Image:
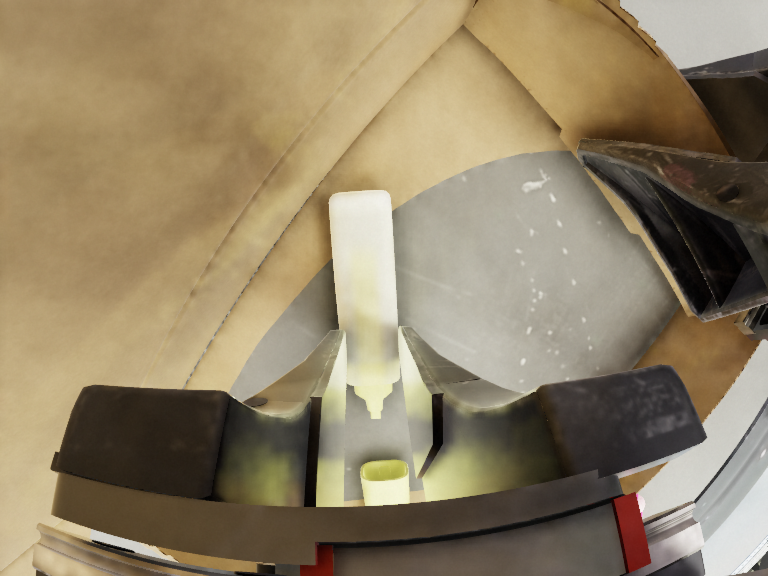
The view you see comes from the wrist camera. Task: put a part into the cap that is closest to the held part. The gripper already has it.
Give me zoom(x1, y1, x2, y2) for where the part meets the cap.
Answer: zoom(280, 350, 470, 540)
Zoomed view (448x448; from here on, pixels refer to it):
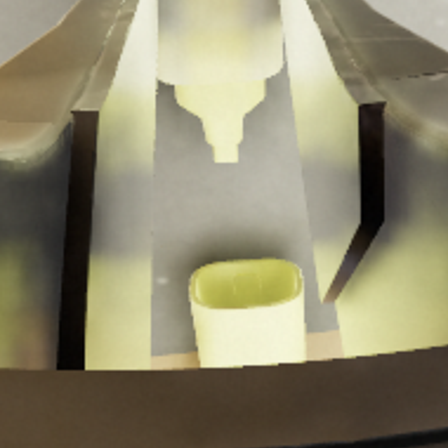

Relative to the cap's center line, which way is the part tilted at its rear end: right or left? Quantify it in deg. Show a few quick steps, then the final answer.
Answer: Leading end at (226, 160)
30 mm back along its center line: (215, 28)
If it were straight, that would be at (213, 24)
The difference has a component of 1.4 px right
At about 5.58 px/mm, that's 1.4 / 5.58 = 0.3 mm
Its rear end leans asin(0.3 / 30) = 1° that way, so its leading end points left
=> Right, 1°

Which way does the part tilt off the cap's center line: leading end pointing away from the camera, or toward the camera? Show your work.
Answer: If it were straight, the part would be seen about 55° from end-on
It's seen about 52° from end-on
Its rear end leans 55 - 52 = 3° toward the camera, so its leading end points away from the camera
=> Away

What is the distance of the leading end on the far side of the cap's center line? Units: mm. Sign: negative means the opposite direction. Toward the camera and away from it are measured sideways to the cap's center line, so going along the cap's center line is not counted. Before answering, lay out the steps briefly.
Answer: Leading end at (226, 160), cap at (246, 283)
Gap along the axis ≈ 30.8 mm
Pushed straight in, it lands at (237, 275)
Its miss has a component of 8.8 px away from the camera
Scale that way ≈ 3.09 px/mm
Offset = 8.8 / 3.09 = 2.8 mm
=> 2.8

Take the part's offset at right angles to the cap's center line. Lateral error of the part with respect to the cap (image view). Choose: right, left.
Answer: Left

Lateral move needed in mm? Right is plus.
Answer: 1.7 mm

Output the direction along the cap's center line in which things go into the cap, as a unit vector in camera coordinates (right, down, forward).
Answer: [0.07, 0.96, 0.26]

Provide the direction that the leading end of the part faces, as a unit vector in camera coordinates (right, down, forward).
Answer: [0.05, 0.95, 0.31]
